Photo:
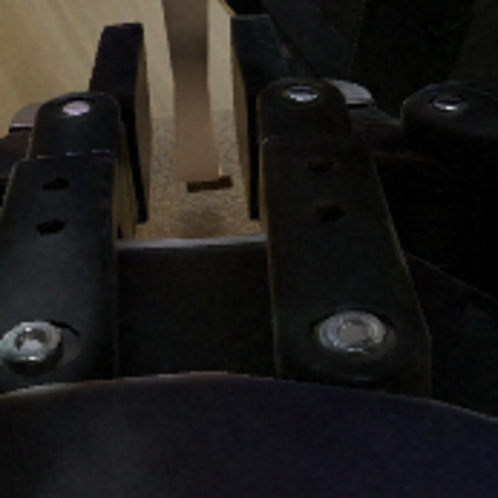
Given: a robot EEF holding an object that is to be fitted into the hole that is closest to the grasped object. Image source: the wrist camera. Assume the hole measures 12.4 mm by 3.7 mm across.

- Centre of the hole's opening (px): [209, 184]
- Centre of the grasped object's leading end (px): [198, 177]
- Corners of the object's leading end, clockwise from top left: [176, 173], [218, 170], [219, 181], [177, 184]
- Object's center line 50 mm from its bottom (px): [192, 99]
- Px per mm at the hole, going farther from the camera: 3.5
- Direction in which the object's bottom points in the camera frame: [0.08, 0.36, 0.93]
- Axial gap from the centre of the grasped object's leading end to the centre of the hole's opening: 9.1 mm
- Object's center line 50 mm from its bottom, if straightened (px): [190, 81]
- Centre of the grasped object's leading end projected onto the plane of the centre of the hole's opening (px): [199, 191]
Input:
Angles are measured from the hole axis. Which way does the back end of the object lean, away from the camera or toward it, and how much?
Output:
Toward the camera, 5 degrees.
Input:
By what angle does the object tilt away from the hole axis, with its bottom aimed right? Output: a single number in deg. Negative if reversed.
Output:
0
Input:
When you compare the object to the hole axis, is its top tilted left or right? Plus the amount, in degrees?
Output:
0°
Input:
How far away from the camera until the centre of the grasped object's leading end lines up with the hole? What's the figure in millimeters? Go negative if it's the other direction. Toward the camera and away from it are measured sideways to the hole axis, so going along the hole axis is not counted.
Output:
1.8
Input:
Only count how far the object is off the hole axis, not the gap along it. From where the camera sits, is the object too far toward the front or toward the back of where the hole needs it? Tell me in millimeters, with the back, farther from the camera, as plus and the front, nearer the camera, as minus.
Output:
-1.8 mm
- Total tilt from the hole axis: 5°
